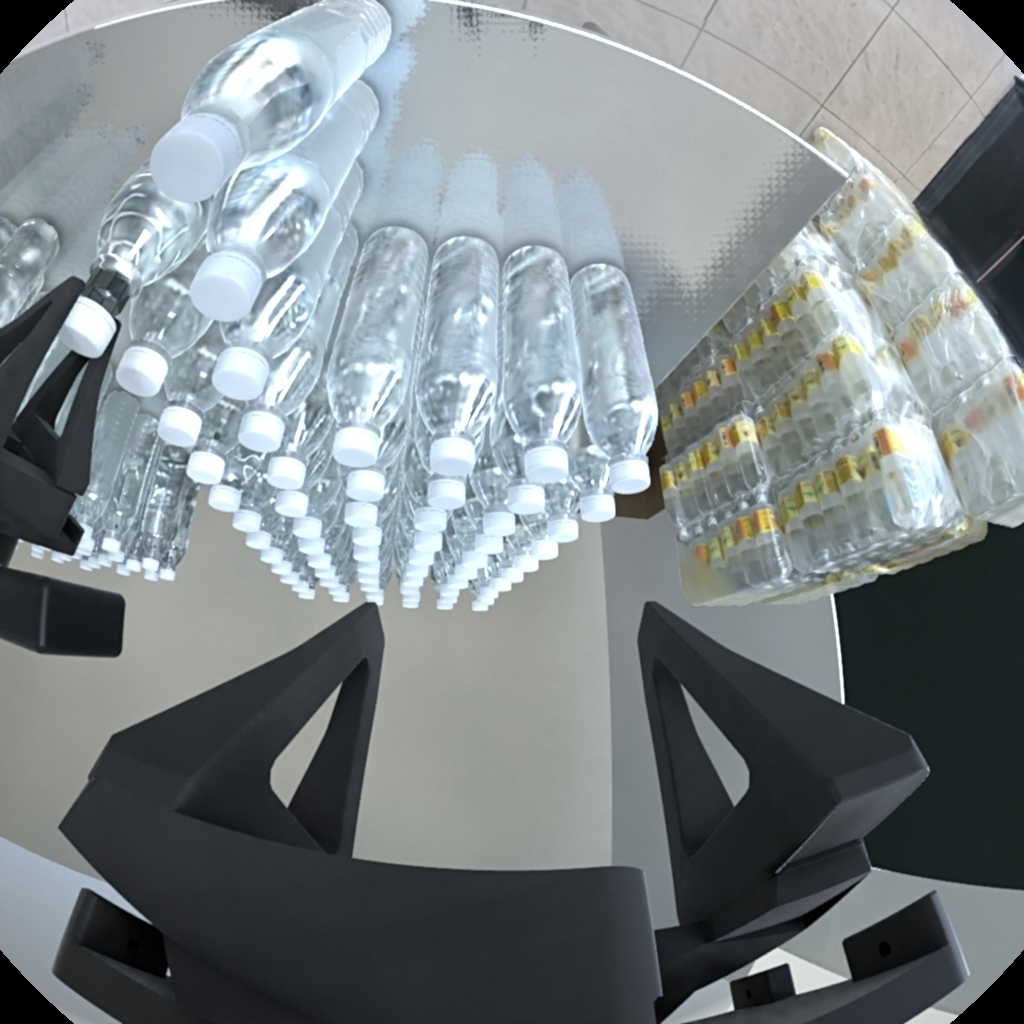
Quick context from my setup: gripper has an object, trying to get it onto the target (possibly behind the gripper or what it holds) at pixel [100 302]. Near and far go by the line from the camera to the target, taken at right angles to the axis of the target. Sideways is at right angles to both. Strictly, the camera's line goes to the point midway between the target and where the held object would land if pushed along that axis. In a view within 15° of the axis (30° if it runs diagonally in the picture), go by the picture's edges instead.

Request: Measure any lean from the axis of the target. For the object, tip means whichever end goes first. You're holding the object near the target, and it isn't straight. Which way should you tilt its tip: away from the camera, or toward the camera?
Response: away
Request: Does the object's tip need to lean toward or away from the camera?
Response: It needs to lean away from the camera.
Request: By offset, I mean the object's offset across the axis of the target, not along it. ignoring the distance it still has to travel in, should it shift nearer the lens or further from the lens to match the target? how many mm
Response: nearer the lens, 2 mm
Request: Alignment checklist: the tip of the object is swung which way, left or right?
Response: right
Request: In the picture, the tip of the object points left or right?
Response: right
